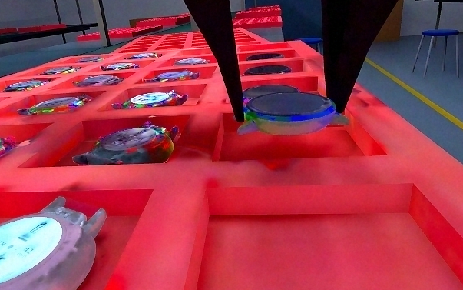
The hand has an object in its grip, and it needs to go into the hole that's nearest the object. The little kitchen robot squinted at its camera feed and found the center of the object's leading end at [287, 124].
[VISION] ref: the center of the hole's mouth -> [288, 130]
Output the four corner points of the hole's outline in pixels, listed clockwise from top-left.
[222, 113], [344, 107], [389, 155], [210, 161]
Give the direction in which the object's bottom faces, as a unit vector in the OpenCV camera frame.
[0.08, 0.94, 0.33]
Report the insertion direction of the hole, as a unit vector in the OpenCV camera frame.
[0.08, 0.93, 0.35]
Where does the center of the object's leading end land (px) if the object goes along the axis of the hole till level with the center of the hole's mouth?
[287, 127]
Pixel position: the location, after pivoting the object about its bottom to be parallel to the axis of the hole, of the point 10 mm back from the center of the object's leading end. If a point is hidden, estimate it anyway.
[287, 104]
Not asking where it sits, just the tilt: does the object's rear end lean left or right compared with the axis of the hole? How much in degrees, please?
0°
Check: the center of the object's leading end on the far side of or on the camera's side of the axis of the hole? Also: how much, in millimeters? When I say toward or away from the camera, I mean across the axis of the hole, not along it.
Far side, 3.3 mm
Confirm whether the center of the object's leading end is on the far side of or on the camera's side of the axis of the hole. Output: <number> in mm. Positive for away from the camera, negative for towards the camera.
3.3
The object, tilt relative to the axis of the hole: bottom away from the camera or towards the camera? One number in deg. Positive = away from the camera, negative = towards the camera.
-1
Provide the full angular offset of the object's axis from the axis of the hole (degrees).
1°
